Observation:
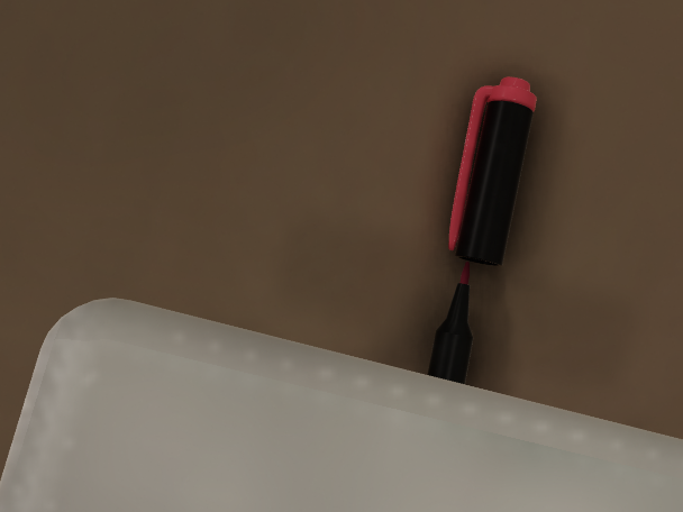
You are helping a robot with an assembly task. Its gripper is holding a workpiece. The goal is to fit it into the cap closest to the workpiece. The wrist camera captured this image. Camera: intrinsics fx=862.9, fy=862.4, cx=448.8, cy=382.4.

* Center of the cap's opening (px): [478, 261]
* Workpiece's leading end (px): [468, 261]
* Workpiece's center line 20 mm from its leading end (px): [451, 353]
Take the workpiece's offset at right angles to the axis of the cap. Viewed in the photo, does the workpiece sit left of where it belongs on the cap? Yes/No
Yes
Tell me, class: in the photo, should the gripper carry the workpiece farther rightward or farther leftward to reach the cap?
It should carry it farther rightward.
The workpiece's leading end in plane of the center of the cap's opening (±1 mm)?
Yes
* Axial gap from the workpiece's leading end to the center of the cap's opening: 1 mm
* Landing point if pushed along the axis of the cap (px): [468, 258]
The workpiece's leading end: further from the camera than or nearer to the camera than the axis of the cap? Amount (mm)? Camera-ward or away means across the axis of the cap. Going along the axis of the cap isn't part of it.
Unclear from this view: somewhere between 9 mm nearer and 4 mm further. I'd look again from closer, or from another side.
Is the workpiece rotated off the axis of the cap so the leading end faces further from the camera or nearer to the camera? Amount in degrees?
0°
